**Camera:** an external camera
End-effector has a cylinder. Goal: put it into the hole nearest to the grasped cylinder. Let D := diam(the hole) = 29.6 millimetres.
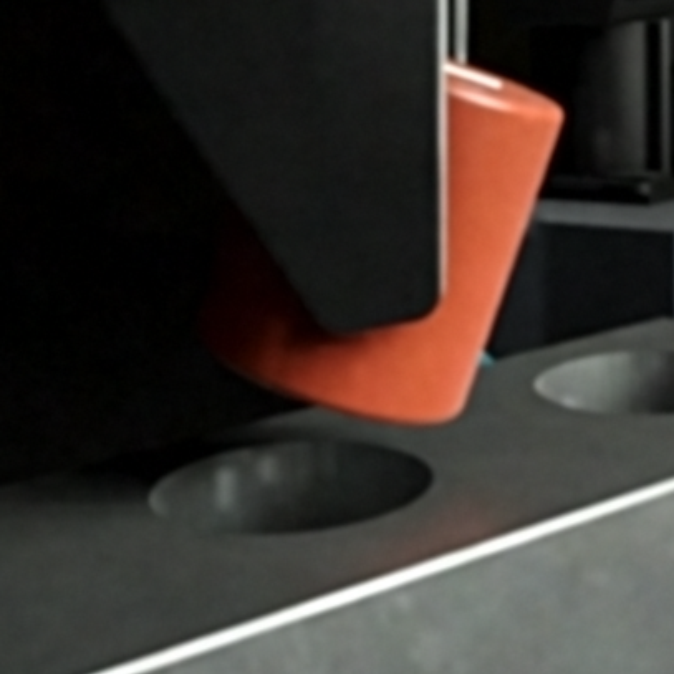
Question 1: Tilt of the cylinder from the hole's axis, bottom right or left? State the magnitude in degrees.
Left, 22 degrees
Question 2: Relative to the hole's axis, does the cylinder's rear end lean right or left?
Right
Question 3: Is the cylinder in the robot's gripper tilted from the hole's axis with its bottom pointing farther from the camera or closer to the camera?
Farther
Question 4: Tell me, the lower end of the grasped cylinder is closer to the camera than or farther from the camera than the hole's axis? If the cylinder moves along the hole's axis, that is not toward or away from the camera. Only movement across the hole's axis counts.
Farther
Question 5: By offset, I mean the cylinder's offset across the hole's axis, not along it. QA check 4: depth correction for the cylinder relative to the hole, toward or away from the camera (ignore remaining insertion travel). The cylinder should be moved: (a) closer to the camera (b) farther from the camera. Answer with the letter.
a
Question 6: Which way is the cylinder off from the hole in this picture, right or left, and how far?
Right, 4.7 mm
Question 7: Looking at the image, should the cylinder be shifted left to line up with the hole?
Yes
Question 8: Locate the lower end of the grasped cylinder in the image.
(328, 369)
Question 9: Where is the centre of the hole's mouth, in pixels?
(291, 484)
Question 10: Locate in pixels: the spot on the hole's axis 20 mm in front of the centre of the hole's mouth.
(275, 294)
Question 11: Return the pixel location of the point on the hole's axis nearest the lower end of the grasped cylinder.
(283, 379)
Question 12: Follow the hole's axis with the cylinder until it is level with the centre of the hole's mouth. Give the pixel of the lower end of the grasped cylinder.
(336, 472)
